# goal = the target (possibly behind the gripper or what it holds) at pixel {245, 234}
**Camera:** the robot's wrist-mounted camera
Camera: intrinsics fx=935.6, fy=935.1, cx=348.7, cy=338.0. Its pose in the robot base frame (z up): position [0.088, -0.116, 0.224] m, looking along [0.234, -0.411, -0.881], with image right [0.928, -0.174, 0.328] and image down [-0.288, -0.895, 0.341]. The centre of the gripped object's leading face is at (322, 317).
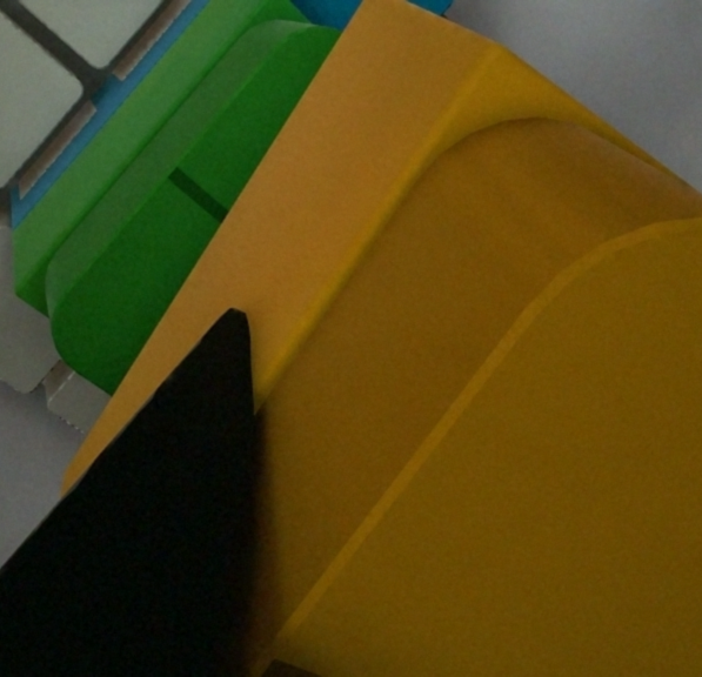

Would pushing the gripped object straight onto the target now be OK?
Not yet. Tilt the gripped object's rear end 9.5 deg to the right and 4.1 deg toward the top of the picture, pivoting on its leading end. Roll it 11.2 deg clockwise, as seen from its rear end. Shift the gripped object 0.6 mm to the left and 0.9 mm toward the top of the picture. Then guide it straight on.
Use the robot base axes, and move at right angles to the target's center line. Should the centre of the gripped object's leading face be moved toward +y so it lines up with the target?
yes
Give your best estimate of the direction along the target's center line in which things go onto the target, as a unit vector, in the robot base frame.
[0.00, 0.00, -1.00]
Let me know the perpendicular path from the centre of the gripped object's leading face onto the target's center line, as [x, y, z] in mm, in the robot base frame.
[-0.4, 1.0, 0.0]
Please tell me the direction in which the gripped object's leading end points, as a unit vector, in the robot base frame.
[0.18, 0.04, -0.98]
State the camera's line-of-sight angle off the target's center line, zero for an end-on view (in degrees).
19.3 deg
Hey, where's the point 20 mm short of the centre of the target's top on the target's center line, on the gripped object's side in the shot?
(283, 274)
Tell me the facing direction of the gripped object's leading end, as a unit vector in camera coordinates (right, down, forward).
[-0.17, -0.42, 0.89]
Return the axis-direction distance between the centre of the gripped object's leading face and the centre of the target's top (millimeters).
33.7 mm
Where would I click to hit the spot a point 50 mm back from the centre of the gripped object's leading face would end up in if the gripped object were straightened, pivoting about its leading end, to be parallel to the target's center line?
(572, 581)
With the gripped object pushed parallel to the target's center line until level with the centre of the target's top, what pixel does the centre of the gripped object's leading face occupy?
(249, 240)
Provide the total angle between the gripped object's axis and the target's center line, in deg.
10.4 deg
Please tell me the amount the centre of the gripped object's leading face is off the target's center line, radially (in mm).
1.0 mm
